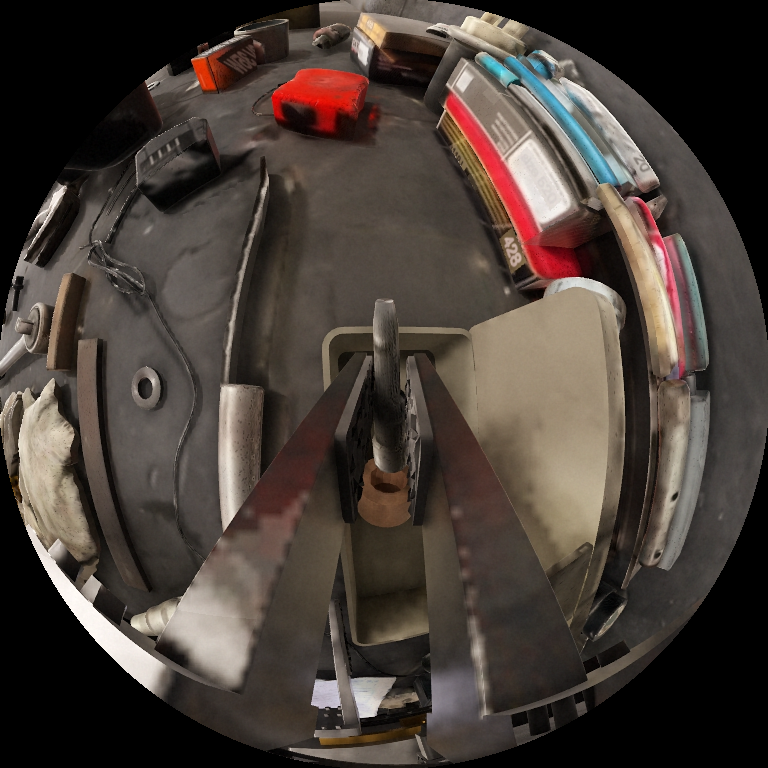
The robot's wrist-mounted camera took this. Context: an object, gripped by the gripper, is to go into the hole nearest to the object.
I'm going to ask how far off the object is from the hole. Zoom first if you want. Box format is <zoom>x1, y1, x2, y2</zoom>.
<zoom>290, 320, 500, 530</zoom>
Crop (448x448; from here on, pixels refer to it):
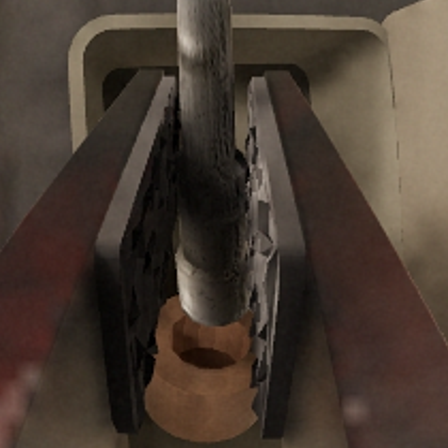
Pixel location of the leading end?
x=215, y=300
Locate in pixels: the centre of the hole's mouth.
x=209, y=339
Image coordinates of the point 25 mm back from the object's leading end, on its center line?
x=211, y=208
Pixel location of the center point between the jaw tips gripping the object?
x=213, y=141
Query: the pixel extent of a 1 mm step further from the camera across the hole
3.5
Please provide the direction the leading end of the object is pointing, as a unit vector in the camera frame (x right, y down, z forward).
[0.04, 0.80, 0.60]
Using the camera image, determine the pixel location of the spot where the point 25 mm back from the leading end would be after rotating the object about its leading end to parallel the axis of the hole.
x=226, y=197
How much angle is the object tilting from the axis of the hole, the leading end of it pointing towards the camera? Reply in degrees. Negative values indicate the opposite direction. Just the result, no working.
-7
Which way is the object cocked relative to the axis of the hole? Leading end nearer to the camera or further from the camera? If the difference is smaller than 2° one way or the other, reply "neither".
Further
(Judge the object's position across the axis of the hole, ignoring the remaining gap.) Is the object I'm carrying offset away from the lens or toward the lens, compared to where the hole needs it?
It's offset toward the lens.
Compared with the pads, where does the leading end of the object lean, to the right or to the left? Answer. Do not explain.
Right
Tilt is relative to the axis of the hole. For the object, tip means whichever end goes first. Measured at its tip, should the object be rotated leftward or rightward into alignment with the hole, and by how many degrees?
Leftward, 5°
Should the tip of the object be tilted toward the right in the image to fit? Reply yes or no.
no
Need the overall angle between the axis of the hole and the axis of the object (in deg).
8
